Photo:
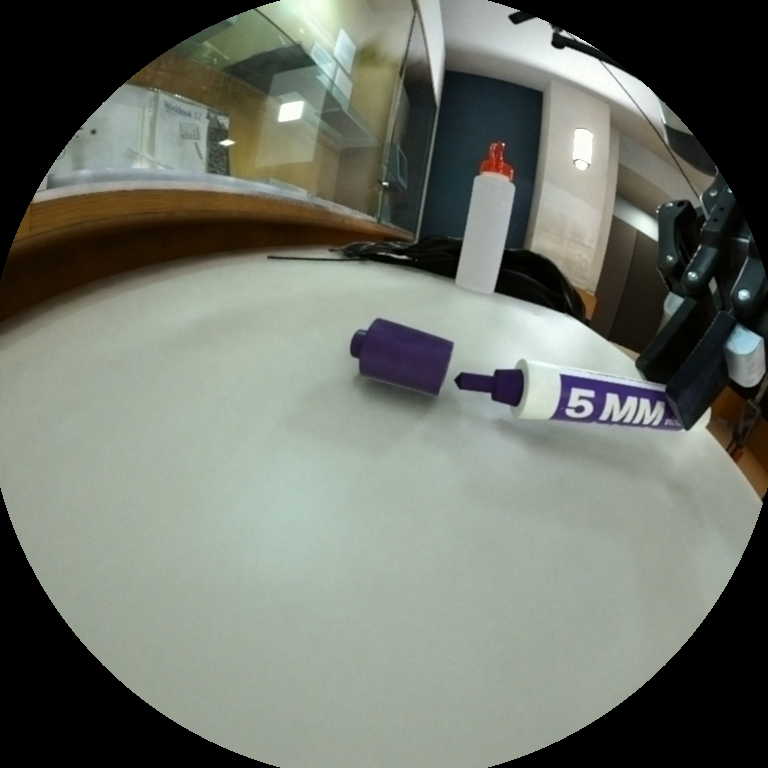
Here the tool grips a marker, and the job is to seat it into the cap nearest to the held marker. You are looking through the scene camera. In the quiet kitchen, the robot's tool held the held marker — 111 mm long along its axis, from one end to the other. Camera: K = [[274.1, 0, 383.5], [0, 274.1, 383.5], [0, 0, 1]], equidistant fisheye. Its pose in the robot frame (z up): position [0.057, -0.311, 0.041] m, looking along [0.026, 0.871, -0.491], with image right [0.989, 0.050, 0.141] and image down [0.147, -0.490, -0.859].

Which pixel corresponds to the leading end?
[453, 379]
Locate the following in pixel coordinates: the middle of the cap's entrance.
[447, 369]
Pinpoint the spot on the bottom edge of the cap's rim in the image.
[441, 388]
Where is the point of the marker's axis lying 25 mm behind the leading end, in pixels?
[536, 390]
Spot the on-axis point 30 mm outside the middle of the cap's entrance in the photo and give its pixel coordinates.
[541, 400]
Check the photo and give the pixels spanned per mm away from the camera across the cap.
0.1
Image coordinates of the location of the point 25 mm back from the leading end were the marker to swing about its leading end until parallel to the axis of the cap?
[535, 406]
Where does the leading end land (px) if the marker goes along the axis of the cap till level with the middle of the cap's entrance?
[444, 377]
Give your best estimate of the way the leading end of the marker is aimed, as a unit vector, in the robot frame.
[-0.98, 0.15, -0.11]
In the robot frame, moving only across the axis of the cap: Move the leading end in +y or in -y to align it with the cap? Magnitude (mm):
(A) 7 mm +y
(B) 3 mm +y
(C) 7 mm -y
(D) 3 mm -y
B
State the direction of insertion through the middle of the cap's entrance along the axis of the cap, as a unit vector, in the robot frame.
[-0.95, 0.30, 0.01]
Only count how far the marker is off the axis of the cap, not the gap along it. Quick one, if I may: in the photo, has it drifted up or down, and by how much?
Down, 2 mm
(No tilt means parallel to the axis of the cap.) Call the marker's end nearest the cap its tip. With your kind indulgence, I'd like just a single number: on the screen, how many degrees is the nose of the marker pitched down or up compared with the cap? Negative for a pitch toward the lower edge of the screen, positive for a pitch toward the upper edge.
-10°
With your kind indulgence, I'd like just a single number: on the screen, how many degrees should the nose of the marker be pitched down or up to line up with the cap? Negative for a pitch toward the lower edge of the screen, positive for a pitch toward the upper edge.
+10°
